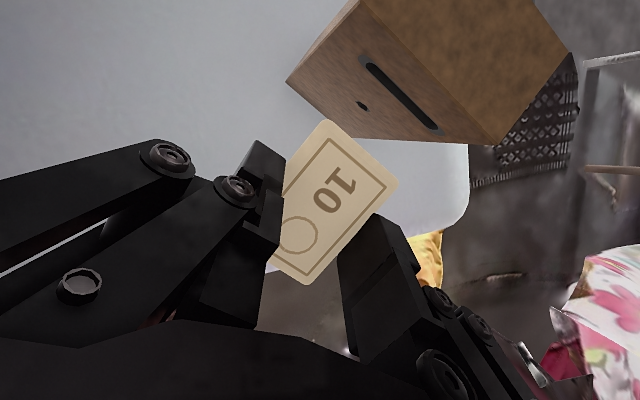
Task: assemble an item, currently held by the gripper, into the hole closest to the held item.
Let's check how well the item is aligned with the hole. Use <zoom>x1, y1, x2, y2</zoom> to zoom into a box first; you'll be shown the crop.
<zoom>220, 0, 580, 360</zoom>
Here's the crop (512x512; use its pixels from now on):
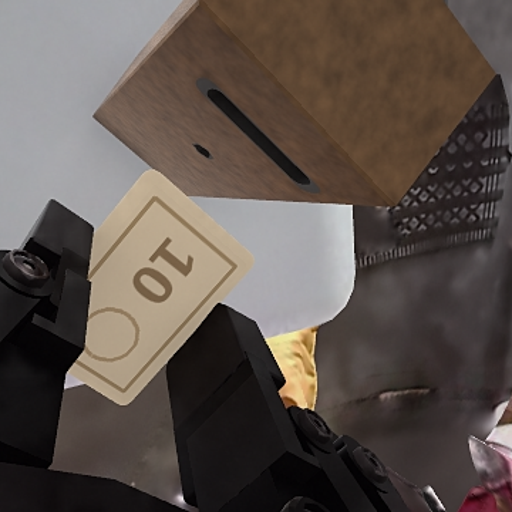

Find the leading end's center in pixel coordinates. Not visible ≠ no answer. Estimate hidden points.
(206, 214)

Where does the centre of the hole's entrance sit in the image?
(260, 139)

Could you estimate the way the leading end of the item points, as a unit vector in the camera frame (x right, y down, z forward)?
[0.64, -0.75, -0.16]

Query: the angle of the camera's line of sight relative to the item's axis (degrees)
87.4°

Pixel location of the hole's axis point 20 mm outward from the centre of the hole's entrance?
(195, 225)

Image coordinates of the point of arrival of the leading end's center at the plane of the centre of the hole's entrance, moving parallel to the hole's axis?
(271, 127)

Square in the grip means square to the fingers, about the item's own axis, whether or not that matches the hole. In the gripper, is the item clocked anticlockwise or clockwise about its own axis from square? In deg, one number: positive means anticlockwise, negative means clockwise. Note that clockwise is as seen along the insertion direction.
-1.3

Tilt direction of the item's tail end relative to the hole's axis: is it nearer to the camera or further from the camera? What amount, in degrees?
Further, 8.3°

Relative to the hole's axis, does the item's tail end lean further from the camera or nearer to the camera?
Further

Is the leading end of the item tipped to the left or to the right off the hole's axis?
Right

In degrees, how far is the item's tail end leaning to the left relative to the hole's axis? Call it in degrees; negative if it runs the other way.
3.8

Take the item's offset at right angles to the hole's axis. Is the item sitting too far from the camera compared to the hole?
No

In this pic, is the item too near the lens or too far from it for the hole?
Too near

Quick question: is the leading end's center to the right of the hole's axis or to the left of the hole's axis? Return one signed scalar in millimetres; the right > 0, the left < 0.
0
